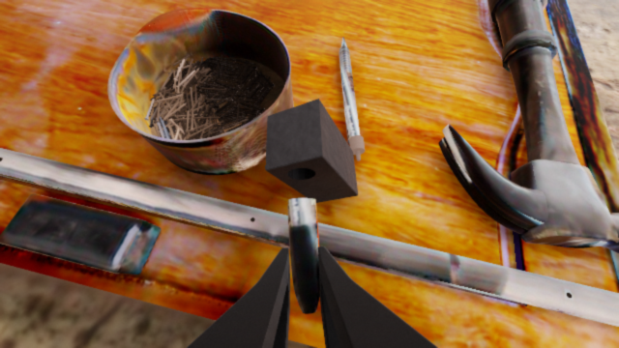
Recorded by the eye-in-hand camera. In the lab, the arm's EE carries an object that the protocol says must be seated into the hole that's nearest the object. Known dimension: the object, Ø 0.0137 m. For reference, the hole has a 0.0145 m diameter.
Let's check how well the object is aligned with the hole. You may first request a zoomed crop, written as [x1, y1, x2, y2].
[230, 128, 450, 348]
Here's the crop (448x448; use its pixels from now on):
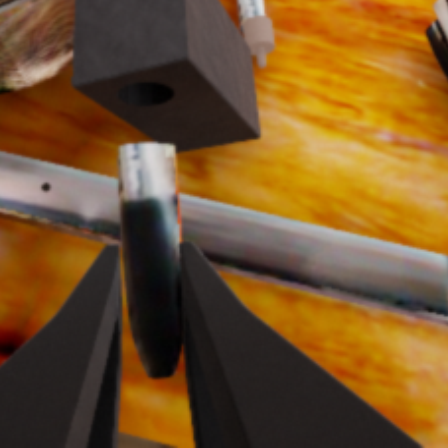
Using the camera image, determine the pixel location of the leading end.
(146, 146)
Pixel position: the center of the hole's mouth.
(145, 94)
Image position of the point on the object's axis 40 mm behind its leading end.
(155, 331)
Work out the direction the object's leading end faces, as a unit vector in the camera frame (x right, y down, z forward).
[-0.05, -0.97, 0.24]
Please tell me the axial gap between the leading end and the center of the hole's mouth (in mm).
14 mm
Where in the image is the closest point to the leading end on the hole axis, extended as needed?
(147, 149)
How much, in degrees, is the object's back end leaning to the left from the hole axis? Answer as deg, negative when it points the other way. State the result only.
-1.3
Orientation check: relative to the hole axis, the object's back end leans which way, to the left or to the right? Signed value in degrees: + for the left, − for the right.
-1.3
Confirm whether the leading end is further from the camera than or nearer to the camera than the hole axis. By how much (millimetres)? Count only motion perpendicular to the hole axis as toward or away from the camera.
Nearer, 2 mm
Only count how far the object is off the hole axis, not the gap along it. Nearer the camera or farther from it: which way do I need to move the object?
Farther from it.
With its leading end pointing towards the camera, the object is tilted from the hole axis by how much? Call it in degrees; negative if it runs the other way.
10.4
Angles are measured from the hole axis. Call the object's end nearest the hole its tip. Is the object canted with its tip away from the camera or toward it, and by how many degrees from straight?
Tip toward the camera, 10.4°
